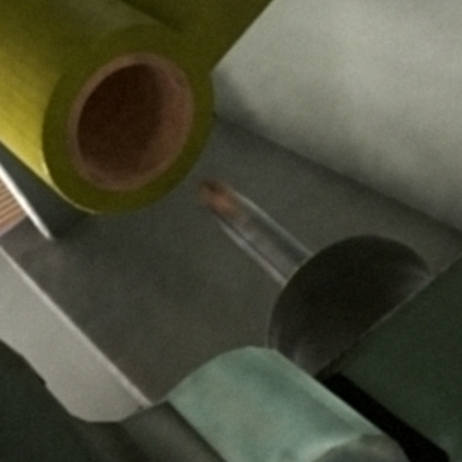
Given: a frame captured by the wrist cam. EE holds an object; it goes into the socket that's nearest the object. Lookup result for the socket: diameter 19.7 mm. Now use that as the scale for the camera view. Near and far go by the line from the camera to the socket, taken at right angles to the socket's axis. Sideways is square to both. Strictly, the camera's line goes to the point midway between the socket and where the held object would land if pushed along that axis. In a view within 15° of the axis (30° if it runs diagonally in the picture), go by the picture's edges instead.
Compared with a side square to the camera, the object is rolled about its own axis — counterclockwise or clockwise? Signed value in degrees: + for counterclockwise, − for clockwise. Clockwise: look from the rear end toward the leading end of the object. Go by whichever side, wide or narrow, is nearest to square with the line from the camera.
-4
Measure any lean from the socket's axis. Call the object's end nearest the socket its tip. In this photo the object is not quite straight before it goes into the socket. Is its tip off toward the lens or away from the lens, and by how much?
Away from the lens, 5°
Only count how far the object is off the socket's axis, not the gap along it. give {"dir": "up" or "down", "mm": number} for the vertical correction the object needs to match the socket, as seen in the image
{"dir": "up", "mm": 1.2}
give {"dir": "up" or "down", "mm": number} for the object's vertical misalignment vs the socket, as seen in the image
{"dir": "down", "mm": 1.2}
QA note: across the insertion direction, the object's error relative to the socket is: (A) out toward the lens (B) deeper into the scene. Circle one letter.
B
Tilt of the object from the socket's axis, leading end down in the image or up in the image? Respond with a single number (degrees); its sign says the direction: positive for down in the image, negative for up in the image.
-4
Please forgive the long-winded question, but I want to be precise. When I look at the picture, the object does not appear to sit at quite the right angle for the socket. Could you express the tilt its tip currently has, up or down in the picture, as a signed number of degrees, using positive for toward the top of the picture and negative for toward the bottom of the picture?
+4°
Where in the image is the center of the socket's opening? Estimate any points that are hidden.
(132, 123)
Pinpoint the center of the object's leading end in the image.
(200, 182)
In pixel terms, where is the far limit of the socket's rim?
(171, 151)
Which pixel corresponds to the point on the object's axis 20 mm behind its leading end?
(260, 238)
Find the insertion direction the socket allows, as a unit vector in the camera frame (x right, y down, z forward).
[-0.55, -0.44, 0.70]
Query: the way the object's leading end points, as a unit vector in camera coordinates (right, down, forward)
[-0.45, -0.46, 0.76]
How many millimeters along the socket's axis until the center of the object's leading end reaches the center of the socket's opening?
8.4 mm
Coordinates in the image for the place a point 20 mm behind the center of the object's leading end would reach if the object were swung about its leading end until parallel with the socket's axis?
(273, 235)
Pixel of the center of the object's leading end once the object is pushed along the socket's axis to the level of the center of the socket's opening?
(173, 162)
